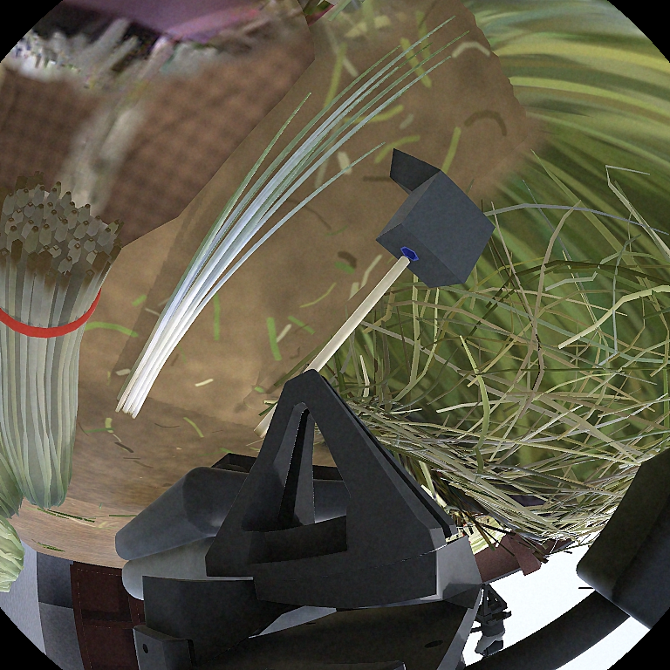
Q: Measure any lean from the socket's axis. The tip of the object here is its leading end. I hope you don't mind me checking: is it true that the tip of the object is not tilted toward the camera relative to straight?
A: Yes
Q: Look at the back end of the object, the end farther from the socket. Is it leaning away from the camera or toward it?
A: Toward it
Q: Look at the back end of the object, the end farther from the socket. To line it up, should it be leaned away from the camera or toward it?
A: Away
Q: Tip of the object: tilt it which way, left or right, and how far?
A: 5° to the left
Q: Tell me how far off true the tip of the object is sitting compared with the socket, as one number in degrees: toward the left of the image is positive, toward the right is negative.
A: -5°
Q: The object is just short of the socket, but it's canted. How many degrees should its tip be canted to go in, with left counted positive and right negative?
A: +5°
